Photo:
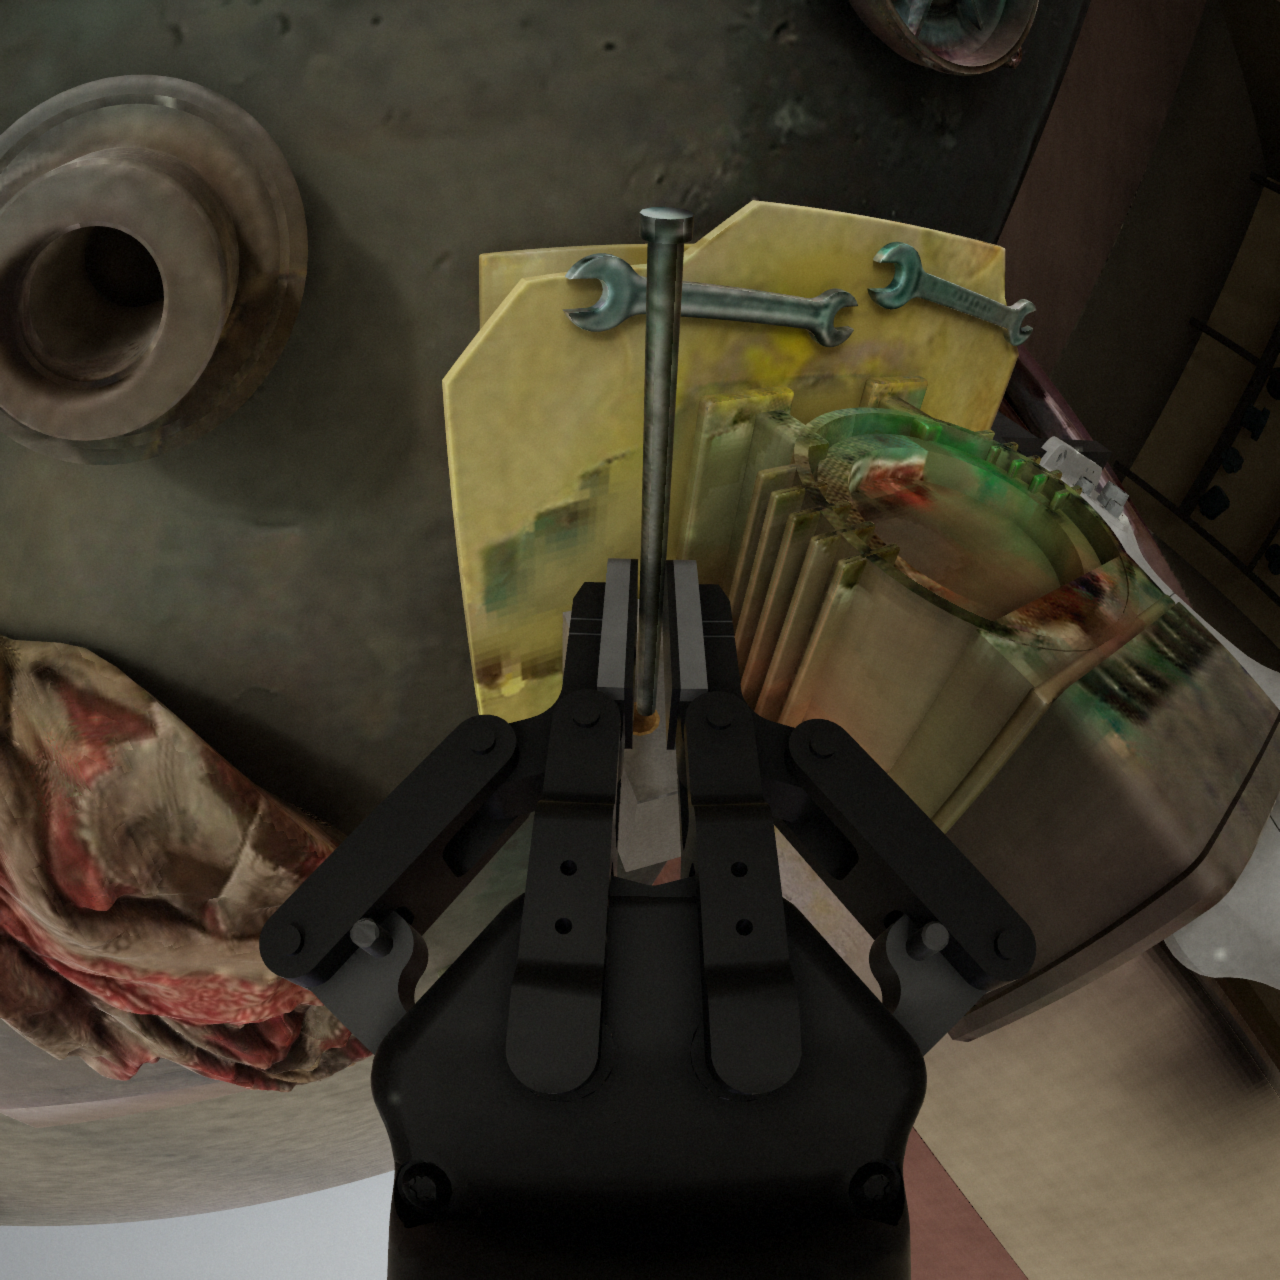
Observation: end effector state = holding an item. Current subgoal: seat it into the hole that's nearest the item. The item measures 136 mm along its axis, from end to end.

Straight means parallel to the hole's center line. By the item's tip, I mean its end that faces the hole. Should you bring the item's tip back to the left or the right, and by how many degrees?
The left, 3°
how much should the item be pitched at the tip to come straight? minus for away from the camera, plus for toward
+6°
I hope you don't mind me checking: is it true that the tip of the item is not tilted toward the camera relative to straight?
Yes
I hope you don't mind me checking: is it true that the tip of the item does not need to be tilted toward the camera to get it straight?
No
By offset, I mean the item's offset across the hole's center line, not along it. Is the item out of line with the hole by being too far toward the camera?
No
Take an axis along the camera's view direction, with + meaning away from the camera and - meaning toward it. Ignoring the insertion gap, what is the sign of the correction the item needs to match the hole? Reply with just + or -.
-
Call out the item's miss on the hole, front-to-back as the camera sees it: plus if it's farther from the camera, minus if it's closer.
+1.9 mm
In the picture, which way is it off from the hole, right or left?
right
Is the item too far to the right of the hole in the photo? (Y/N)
Y
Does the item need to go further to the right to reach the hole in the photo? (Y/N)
N
